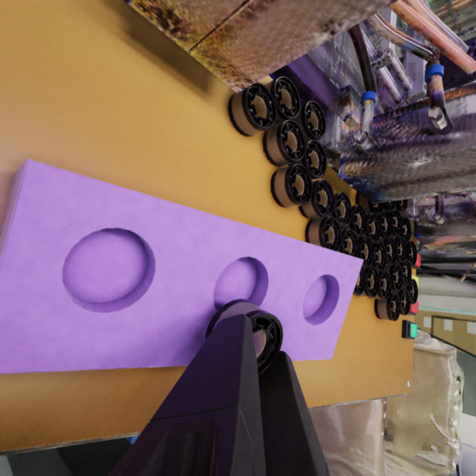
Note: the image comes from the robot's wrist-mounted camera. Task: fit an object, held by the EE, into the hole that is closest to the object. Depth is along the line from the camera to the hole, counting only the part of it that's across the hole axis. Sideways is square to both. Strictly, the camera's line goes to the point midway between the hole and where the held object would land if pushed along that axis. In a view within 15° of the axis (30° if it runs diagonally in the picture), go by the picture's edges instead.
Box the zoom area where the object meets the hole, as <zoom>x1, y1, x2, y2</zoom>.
<zoom>110, 240, 340, 470</zoom>
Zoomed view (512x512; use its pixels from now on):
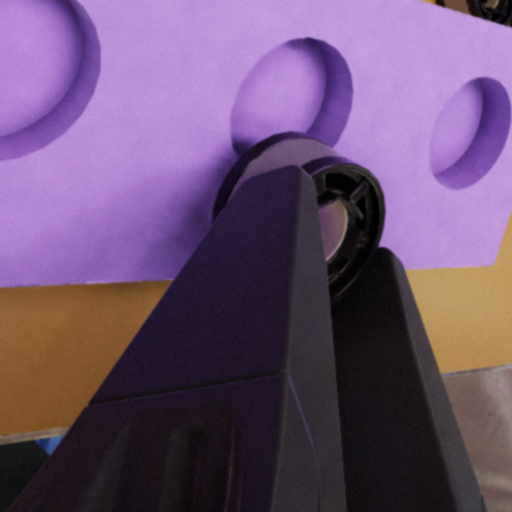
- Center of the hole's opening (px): [294, 109]
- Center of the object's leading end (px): [276, 201]
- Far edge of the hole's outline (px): [337, 142]
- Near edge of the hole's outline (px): [247, 72]
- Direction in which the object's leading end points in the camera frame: [-0.57, -0.21, 0.79]
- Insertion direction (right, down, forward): [-0.55, -0.21, 0.80]
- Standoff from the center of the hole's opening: 5 mm
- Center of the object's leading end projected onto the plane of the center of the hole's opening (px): [260, 188]

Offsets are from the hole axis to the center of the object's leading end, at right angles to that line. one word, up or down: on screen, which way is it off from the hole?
down

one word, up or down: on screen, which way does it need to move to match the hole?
up
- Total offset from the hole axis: 15 mm
